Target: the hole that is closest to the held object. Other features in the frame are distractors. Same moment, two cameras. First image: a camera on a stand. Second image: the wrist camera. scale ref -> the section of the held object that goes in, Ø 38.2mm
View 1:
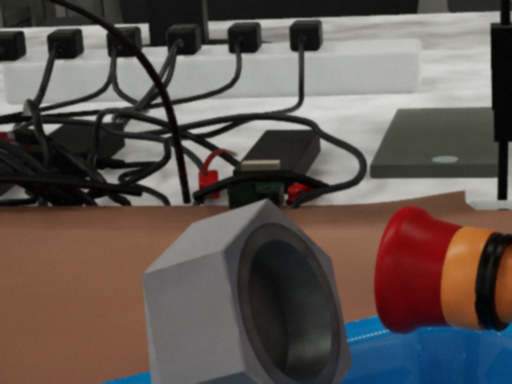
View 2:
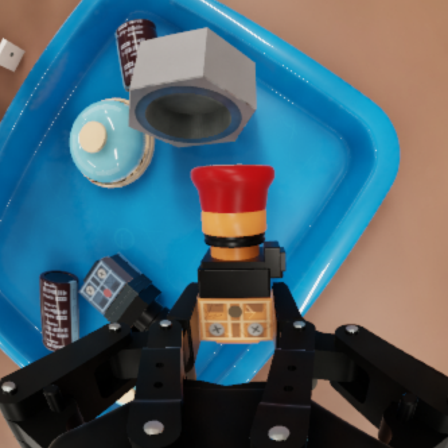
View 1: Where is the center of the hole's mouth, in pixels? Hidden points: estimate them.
(291, 310)

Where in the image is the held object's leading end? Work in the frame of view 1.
(393, 268)

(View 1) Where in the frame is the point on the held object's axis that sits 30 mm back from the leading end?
(490, 280)

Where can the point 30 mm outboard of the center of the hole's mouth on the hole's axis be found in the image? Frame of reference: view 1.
(378, 286)

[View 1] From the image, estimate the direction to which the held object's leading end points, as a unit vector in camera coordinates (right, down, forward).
[-0.89, -0.10, 0.45]

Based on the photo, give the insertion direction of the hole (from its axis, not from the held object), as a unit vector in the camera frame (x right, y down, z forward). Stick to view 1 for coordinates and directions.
[-0.81, 0.27, 0.52]

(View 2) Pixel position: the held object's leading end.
(232, 164)

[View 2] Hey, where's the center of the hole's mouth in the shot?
(188, 118)

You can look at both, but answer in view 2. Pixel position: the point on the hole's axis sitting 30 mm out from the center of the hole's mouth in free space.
(183, 175)

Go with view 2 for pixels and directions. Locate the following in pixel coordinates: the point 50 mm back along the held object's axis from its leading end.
(235, 271)

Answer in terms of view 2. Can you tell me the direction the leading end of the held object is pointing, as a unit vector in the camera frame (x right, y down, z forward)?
[-0.02, -1.00, 0.05]

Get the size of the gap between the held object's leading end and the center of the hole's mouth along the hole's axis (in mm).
25.0 mm

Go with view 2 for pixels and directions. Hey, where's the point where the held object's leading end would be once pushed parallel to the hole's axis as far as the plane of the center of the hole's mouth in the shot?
(232, 117)

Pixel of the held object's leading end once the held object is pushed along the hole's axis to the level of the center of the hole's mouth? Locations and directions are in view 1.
(323, 287)

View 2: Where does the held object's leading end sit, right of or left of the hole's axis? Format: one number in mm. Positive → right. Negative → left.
22.0

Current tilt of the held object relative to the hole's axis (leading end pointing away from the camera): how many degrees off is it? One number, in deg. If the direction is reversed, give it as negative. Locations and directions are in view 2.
-22

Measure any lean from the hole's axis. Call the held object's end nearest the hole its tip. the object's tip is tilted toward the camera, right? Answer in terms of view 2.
yes

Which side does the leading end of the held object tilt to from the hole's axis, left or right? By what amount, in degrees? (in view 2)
Left, 3 degrees
